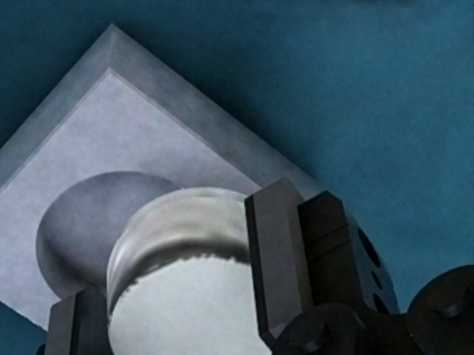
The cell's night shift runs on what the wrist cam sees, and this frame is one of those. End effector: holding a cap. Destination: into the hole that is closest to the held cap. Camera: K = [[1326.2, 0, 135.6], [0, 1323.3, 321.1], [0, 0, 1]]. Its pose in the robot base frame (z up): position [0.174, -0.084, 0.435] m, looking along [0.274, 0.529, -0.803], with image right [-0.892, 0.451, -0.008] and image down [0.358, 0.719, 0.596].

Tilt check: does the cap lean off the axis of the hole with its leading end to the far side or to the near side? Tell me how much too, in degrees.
0°
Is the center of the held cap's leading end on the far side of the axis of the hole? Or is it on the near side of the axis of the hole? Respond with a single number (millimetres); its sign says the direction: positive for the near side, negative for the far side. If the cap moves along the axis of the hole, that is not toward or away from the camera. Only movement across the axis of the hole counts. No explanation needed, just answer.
10.9
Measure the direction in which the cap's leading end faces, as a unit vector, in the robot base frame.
[-0.01, 0.00, -1.00]
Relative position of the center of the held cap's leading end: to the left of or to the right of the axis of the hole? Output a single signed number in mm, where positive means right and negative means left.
13.1
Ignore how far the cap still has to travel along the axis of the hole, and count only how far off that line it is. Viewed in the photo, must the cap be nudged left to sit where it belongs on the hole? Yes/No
Yes
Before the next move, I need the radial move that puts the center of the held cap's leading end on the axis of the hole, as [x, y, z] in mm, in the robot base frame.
[16.5, 4.3, 0.0]
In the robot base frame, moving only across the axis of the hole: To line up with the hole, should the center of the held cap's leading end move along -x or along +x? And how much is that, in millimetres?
+x, 16.5 mm
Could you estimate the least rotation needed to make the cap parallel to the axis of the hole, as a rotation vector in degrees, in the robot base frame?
[0, -1, 0]
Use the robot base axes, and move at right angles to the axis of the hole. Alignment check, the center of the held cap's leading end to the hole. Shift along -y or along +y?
+y
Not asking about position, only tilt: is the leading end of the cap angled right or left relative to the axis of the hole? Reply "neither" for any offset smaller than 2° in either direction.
neither
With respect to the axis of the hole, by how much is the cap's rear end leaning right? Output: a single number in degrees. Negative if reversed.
-1
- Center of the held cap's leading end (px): (202, 264)
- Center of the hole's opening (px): (126, 250)
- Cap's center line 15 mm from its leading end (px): (204, 318)
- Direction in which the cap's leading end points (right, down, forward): [0.02, -0.60, 0.80]
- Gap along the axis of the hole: 21.0 mm
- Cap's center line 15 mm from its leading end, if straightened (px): (205, 318)
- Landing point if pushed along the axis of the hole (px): (198, 197)
